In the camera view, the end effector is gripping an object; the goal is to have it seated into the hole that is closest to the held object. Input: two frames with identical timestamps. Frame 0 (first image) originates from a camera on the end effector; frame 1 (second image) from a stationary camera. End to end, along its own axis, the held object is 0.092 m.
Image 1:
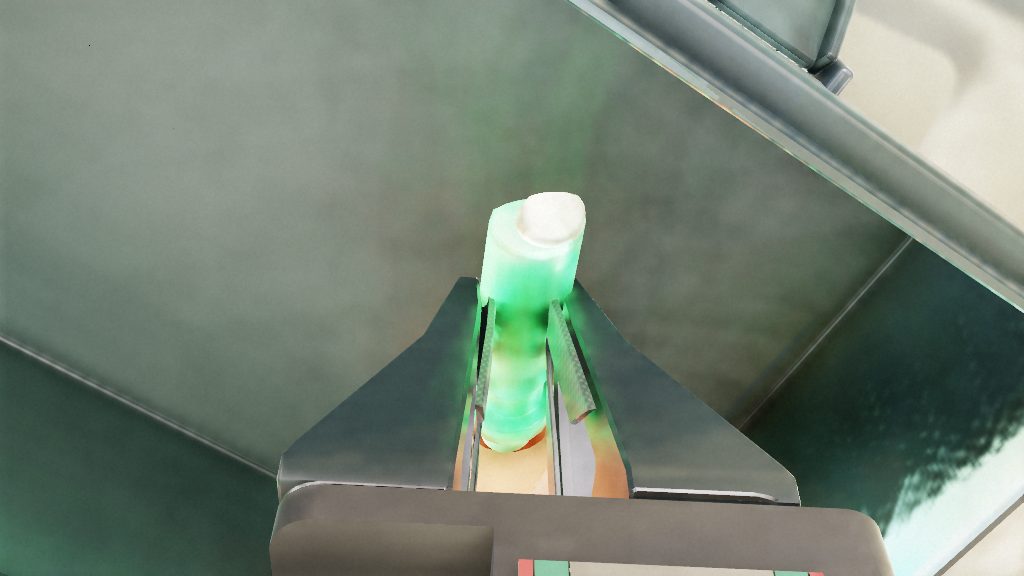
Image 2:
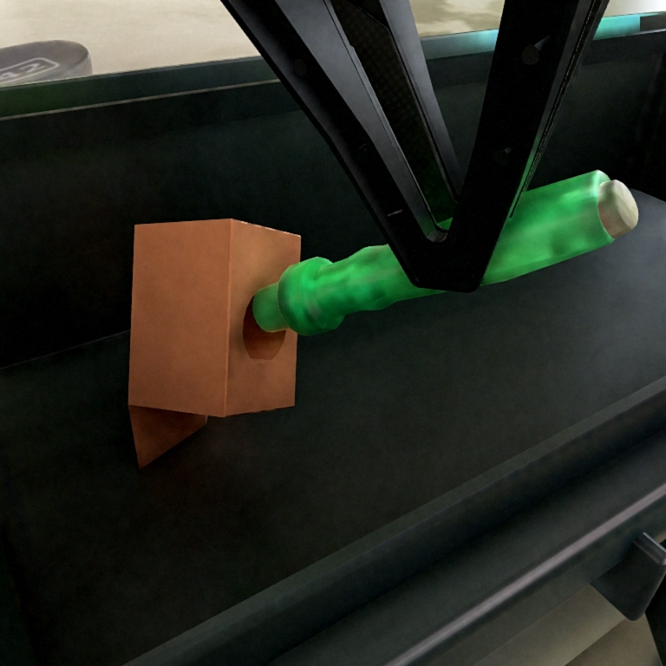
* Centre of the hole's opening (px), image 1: (508, 419)
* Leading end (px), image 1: (506, 430)
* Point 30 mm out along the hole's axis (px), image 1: (518, 333)
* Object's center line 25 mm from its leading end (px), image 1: (513, 386)
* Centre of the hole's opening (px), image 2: (265, 325)
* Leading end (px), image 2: (266, 310)
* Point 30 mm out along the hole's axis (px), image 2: (365, 329)
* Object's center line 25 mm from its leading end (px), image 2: (339, 287)
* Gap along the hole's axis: 0.15 cm
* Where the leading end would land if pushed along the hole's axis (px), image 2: (262, 310)
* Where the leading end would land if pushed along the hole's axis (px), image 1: (506, 434)
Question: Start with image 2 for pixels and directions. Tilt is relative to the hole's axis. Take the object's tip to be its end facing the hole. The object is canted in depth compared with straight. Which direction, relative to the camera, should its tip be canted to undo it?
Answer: Toward the camera
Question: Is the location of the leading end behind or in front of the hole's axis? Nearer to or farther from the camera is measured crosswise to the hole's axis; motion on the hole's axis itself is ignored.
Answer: In front
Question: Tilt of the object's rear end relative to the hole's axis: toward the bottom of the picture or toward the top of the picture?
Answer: Up
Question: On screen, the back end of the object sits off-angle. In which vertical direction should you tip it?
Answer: Down
